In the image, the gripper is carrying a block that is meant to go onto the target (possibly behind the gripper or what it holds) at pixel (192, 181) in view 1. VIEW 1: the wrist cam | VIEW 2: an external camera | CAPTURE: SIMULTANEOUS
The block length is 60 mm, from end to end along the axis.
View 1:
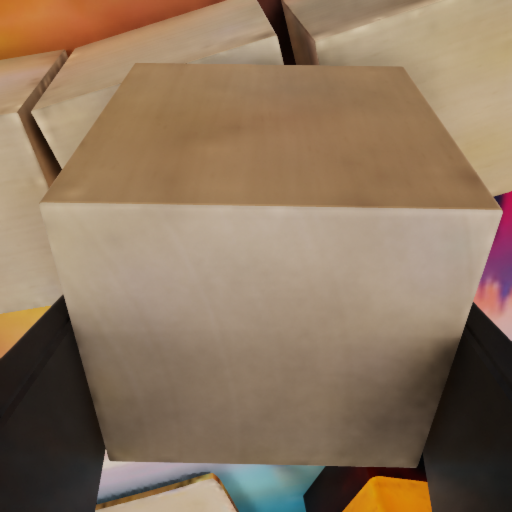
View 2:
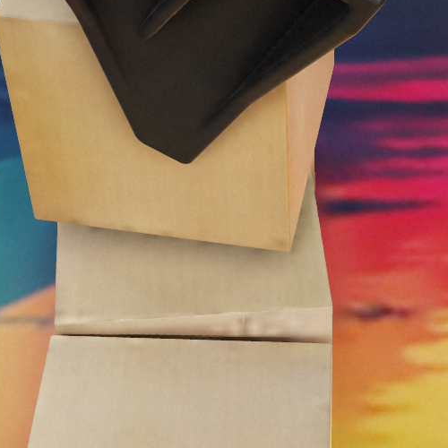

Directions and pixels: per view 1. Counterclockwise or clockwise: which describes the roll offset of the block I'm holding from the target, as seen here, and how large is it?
Clockwise, 16°.
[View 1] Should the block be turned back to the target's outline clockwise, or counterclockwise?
counterclockwise
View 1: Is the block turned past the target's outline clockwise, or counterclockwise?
clockwise
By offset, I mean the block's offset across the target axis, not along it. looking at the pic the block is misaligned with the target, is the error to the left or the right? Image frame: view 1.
to the right
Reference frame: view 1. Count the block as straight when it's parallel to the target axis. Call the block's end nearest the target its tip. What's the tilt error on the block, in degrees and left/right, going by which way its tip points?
7° right
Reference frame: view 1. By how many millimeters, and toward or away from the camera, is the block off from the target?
1.6 mm toward the camera.
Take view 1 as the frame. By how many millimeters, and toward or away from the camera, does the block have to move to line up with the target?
1.6 mm away from the camera.
